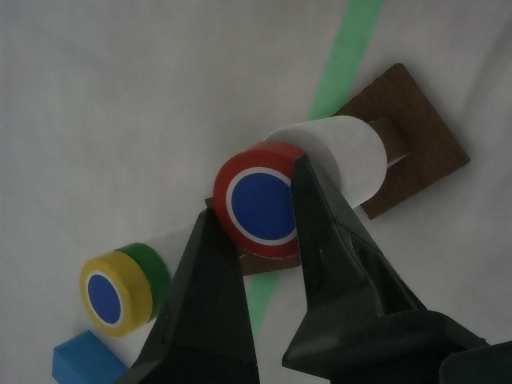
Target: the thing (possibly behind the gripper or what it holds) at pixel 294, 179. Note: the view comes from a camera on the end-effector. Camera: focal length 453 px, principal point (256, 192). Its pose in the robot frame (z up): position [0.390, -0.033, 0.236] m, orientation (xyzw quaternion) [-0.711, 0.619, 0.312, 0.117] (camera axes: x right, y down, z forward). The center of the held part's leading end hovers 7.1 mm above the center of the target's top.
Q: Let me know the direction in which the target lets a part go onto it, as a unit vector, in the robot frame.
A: [0.00, 0.00, -1.00]
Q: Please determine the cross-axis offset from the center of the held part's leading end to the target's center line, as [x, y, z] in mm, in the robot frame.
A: [4.1, -2.5, 0.0]
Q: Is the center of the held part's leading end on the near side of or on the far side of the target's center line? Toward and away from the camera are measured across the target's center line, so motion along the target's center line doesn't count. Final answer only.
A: far side
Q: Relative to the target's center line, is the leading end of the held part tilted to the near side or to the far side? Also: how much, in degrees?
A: far side, 8.7 degrees
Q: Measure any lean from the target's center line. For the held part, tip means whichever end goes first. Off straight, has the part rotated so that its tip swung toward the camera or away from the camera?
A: Away from the camera
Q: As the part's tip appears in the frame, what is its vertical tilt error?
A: Tip tilted up
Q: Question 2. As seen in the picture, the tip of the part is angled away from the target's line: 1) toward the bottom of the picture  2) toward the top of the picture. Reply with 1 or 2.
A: 2
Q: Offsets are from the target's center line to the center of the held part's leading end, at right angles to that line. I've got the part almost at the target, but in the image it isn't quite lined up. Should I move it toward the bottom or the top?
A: top
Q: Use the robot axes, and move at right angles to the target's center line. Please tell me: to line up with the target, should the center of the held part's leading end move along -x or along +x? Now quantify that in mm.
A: +x, 4 mm
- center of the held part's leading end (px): (277, 193)
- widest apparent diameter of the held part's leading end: 111 px
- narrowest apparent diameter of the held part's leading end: 96 px
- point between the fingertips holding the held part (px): (261, 190)
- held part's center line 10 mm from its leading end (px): (267, 204)
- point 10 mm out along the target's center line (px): (279, 185)
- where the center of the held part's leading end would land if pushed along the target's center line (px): (287, 189)
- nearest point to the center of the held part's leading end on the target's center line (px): (283, 183)
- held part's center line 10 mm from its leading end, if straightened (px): (261, 199)
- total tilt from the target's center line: 14.9 degrees
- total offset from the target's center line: 5 mm
